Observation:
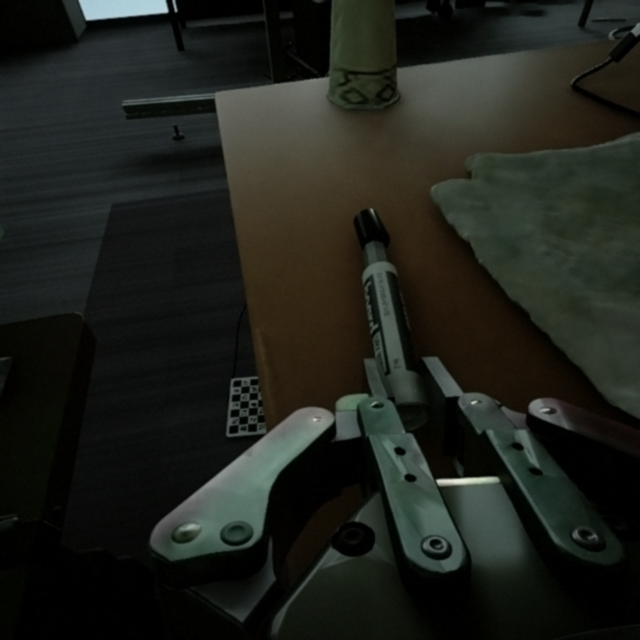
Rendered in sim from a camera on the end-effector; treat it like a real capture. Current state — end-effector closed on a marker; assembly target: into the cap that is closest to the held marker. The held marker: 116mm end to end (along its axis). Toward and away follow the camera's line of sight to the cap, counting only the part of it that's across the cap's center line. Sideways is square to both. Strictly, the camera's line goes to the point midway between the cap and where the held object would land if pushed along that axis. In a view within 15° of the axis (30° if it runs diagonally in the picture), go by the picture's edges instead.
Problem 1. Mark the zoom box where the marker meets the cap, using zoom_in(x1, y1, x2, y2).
zoom_in(330, 230, 430, 330)
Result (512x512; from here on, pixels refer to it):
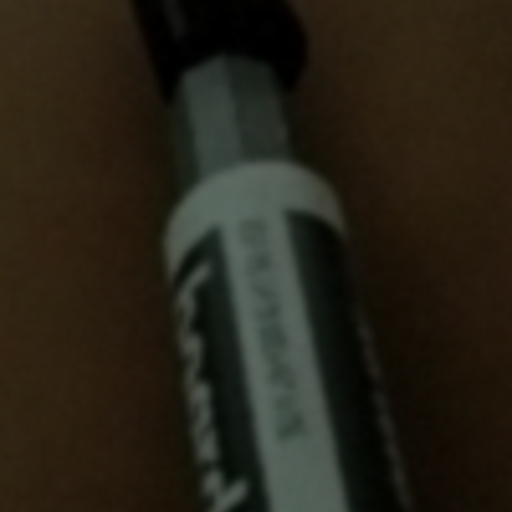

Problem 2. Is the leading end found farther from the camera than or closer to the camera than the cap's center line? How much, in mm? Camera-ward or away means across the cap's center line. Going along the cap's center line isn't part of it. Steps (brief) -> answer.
Leading end at [228, 104], cap at [235, 69]
Gap along the axis ≈ 3.7 mm
Pushed straight in, it lands at [220, 85]
Its miss has a component of 7.7 px farther from the camera
Scale that way ≈ 6.69 px/mm
Offset = 7.7 / 6.69 = 1.2 mm
Answer: farther, 1.2 mm

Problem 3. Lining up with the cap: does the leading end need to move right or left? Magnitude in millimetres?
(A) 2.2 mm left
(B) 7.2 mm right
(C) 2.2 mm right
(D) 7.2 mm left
C

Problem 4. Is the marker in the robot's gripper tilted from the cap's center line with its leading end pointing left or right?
right

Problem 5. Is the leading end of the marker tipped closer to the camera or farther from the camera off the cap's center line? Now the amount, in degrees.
farther, 9°

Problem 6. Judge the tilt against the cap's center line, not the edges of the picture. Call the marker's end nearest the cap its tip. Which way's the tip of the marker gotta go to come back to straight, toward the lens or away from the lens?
Toward

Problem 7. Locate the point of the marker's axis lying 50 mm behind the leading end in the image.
[282, 385]

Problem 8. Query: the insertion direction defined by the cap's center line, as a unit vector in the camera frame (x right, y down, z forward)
[-0.17, -0.72, 0.67]

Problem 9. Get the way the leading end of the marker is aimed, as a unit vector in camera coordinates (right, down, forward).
[-0.01, -0.66, 0.75]

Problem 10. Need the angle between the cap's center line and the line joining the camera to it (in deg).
40°

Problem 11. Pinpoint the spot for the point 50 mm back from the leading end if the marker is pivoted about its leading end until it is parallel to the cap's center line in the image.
[356, 416]

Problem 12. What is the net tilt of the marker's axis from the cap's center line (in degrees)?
11°
